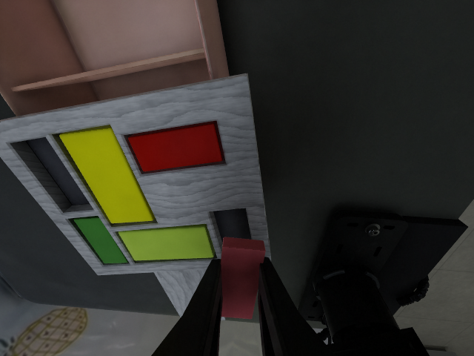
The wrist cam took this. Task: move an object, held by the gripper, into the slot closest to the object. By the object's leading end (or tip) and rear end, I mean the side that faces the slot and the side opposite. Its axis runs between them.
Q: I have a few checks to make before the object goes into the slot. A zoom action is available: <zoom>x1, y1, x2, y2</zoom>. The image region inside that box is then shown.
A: <zoom>140, 190, 290, 340</zoom>
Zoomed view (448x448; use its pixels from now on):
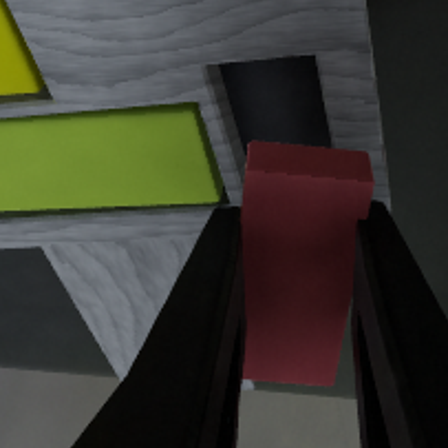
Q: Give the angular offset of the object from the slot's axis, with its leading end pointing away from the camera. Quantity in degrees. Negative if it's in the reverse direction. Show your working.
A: If it were straight, the object would be seen about 56° from end-on
It's seen about 45° from end-on
Its rear end leans 56 - 45 = 11° toward the camera, so its leading end points away from the camera
Answer: 11
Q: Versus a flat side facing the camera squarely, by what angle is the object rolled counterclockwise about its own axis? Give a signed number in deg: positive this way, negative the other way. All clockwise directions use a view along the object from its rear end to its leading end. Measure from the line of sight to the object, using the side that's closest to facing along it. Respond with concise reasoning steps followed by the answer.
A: Across its leading end, its midline runs from [237, 245] to [349, 255]
Square to the camera, that would run from [236, 251] to [349, 249]
So it's rolled about 7° clockwise
Answer: -7
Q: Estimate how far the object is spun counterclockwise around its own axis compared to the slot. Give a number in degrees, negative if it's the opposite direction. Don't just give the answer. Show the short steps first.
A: Across its leading end, its midline runs from [237, 245] to [349, 255]
Matched to the slot, that would run from [237, 257] to [349, 243]
So it's rolled about 16° clockwise
Answer: -16
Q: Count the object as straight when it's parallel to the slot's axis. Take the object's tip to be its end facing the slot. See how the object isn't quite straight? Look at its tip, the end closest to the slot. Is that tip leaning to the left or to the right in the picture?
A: Left
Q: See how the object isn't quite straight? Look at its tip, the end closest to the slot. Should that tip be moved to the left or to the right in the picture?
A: Right
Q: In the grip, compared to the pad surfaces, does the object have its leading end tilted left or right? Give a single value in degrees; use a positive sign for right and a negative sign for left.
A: 0
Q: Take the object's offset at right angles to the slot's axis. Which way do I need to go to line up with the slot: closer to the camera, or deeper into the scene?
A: Deeper into the scene.
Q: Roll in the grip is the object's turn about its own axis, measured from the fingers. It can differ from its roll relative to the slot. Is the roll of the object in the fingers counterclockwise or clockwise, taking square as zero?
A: Clockwise
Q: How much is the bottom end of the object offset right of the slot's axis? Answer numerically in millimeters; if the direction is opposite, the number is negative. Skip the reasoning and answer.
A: 3.9
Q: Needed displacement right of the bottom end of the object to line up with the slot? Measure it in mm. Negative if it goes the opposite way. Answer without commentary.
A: -3.9
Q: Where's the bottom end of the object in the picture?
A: [293, 250]
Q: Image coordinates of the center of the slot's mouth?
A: [280, 147]
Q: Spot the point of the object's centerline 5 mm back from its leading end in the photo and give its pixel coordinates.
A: [293, 275]
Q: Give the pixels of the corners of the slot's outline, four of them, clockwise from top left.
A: [202, 66], [316, 54], [346, 216], [250, 222]
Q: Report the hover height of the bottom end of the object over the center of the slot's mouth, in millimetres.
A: 25.0 mm
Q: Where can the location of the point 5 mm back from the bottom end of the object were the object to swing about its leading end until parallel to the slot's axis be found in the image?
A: [291, 279]
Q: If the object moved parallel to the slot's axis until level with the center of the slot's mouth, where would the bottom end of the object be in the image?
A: [300, 138]
